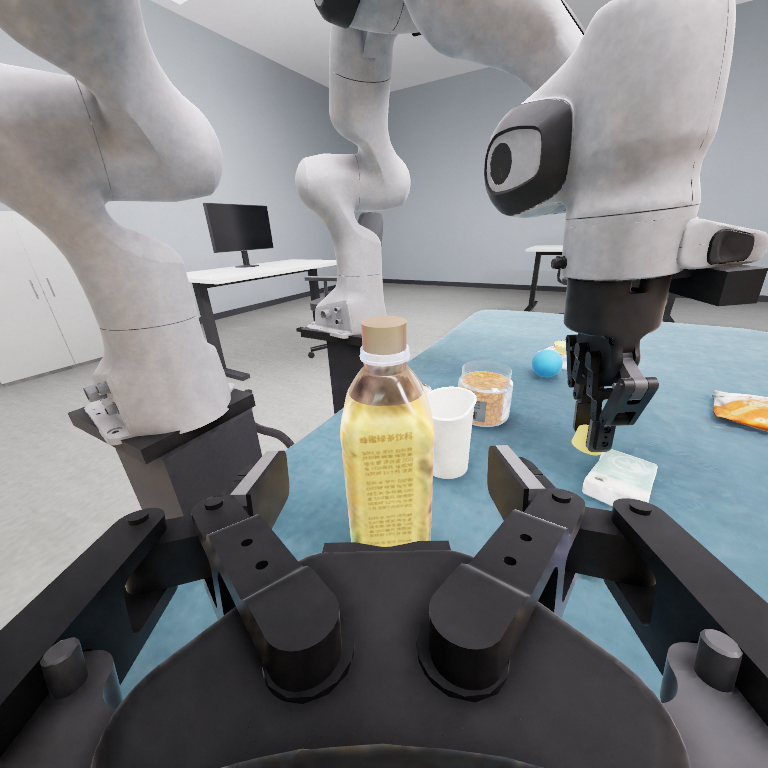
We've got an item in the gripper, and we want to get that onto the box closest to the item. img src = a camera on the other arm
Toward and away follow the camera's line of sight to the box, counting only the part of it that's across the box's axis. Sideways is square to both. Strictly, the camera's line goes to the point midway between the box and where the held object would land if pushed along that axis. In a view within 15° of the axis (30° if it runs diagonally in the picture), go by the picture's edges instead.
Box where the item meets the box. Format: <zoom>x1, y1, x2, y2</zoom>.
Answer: <zoom>460, 340, 710, 590</zoom>
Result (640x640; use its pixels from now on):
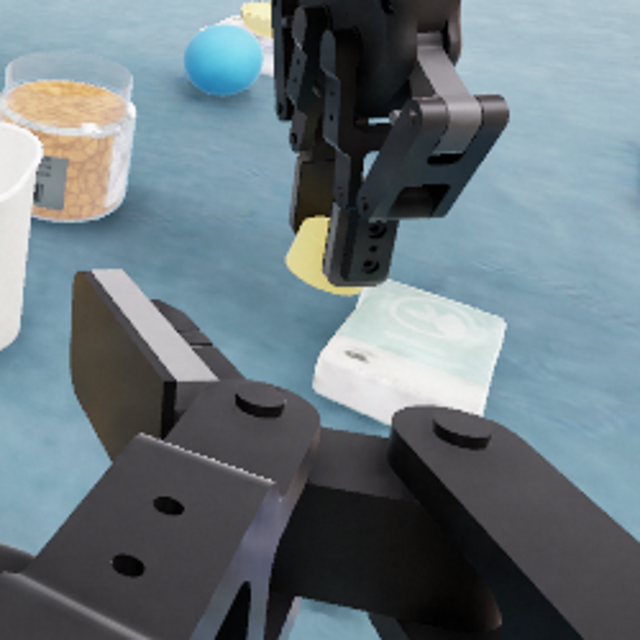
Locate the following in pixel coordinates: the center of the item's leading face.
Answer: [323, 273]
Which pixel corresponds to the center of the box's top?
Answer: [418, 335]
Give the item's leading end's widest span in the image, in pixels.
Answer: 83
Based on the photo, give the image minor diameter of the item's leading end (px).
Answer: 31
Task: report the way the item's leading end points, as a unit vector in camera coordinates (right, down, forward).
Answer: [-0.14, 0.89, 0.43]
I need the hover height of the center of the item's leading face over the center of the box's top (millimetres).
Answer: 7.7
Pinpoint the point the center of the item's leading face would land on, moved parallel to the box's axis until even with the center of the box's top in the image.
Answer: [319, 288]
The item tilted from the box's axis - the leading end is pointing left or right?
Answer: left
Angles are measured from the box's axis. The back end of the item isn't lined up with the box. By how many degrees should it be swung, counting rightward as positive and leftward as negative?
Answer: -9°
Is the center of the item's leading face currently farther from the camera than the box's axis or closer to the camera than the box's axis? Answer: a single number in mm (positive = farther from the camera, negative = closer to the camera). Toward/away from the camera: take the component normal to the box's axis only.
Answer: 11.9
